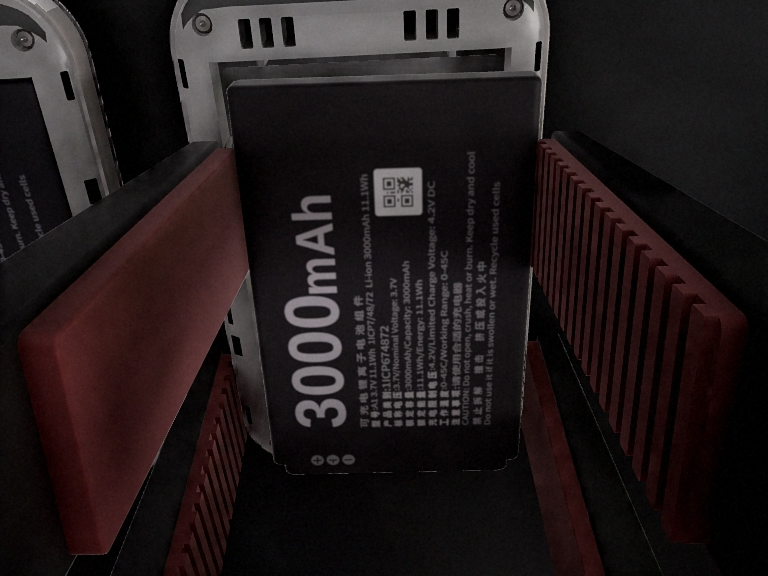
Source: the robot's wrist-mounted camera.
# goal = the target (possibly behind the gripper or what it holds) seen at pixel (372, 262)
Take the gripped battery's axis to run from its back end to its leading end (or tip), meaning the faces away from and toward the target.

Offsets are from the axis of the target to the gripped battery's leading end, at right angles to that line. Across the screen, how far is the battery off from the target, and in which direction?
3.2 mm to the right
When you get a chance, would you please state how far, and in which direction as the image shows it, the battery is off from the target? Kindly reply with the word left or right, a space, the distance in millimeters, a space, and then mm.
right 3.2 mm
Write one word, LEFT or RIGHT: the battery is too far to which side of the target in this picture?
RIGHT
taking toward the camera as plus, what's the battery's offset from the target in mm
-1.2 mm
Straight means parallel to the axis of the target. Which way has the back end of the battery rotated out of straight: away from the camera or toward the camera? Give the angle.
Toward the camera, 5°
